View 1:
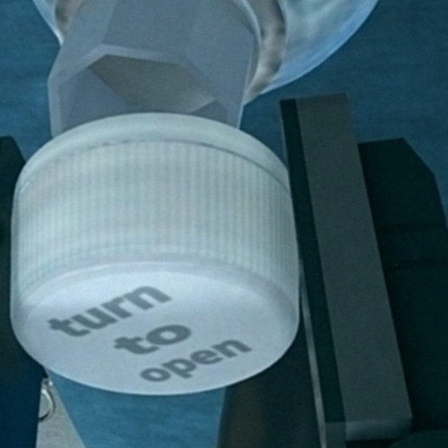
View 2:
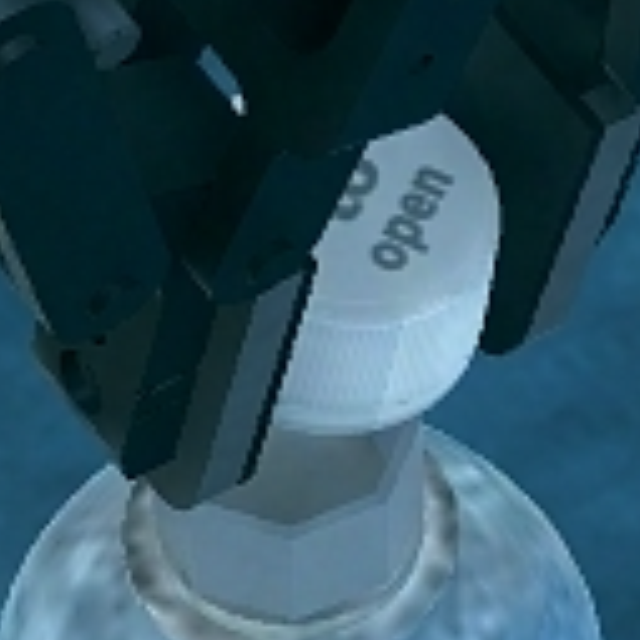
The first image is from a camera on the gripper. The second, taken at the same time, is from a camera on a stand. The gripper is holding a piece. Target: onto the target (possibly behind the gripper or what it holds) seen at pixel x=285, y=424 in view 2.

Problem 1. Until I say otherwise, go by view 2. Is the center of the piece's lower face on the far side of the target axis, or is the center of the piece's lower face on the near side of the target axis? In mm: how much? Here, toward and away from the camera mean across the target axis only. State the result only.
3.6 mm to the far side
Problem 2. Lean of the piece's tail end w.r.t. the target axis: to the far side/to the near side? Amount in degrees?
1° to the far side
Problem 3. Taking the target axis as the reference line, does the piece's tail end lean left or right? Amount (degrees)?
12° right
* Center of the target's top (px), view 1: (141, 122)
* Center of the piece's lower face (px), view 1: (152, 204)
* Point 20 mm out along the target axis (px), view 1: (105, 246)
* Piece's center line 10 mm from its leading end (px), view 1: (152, 280)
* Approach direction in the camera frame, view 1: [0.25, -0.75, 0.62]
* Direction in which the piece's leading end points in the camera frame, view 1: [0.06, -0.80, 0.60]
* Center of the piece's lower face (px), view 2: (312, 300)
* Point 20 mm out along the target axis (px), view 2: (278, 300)
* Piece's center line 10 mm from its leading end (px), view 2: (332, 235)
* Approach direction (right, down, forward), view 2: [-0.03, 0.58, 0.81]
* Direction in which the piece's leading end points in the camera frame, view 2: [-0.23, 0.60, 0.77]
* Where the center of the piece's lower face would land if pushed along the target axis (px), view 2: (316, 391)
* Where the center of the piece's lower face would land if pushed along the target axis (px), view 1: (175, 114)
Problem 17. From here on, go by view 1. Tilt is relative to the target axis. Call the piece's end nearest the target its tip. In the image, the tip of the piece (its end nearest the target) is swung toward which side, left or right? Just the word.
left
